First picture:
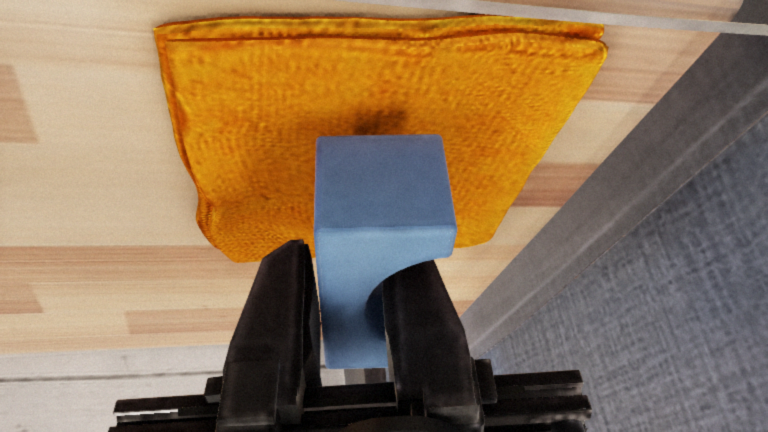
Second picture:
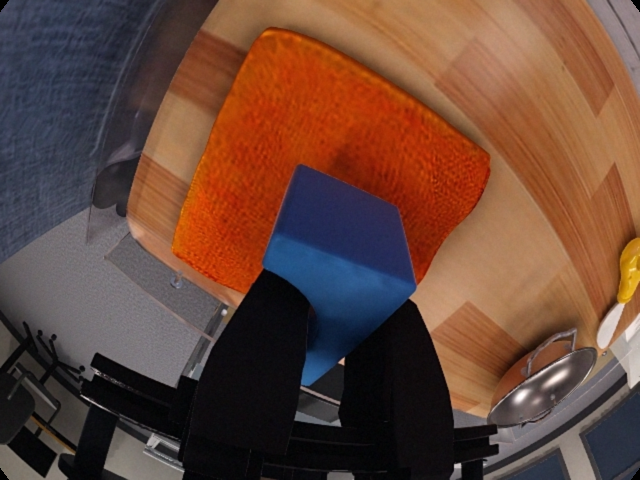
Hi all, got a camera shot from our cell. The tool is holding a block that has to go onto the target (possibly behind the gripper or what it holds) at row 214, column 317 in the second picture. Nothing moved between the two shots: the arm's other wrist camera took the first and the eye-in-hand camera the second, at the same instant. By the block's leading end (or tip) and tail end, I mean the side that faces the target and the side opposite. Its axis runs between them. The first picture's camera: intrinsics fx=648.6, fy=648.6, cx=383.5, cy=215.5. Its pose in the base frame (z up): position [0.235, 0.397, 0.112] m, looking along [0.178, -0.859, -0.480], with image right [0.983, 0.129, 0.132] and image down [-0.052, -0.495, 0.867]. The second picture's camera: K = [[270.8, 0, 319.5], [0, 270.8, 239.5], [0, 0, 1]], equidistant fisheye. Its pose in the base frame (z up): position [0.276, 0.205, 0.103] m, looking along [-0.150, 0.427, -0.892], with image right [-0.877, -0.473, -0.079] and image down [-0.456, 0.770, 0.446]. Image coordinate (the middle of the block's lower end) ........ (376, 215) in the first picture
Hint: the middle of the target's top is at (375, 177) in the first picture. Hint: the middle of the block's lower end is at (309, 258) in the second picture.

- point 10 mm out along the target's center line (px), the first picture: (380, 207)
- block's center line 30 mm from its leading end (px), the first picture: (382, 311)
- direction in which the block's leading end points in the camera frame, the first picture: [-0.05, -0.76, 0.65]
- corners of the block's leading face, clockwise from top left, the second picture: (297, 160), (400, 206), (316, 318), (245, 294)
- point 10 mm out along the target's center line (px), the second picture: (315, 225)
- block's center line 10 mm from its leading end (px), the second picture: (305, 281)
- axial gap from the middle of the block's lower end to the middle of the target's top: 17.0 mm
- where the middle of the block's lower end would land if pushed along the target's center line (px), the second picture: (314, 235)
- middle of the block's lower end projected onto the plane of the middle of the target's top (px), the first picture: (369, 162)
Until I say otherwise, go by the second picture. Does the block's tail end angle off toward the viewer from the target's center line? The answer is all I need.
no
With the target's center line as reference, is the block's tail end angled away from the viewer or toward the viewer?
away
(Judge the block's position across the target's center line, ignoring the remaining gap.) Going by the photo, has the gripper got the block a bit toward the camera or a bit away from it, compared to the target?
A bit away from the camera, 8.6 mm.
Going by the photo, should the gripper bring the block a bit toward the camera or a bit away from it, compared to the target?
A bit toward the camera, 8.6 mm.
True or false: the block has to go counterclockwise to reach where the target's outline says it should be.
False.
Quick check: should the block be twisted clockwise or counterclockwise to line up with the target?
clockwise
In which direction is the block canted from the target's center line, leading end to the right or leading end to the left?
left
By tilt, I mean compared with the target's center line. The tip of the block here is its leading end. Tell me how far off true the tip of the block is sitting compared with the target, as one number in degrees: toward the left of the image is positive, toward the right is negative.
2.7°
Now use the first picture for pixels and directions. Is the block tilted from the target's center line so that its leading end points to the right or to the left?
right
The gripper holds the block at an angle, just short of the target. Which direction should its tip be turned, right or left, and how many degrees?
Left, 3.7 degrees
